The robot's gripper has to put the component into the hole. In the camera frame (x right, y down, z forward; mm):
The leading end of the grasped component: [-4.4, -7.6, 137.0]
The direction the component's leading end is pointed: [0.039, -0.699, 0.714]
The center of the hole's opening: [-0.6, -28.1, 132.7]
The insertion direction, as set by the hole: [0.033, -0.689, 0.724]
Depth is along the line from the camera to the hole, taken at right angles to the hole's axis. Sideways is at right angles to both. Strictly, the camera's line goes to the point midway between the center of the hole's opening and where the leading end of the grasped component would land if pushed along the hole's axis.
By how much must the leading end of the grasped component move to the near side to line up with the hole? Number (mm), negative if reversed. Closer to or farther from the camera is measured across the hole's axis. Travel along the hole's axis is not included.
18.0

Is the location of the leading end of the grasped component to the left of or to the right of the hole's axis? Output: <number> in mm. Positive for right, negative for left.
-2.1

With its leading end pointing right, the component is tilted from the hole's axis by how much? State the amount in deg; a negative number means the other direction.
0

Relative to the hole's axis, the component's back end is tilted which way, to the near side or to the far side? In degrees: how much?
Far side, 1 degree
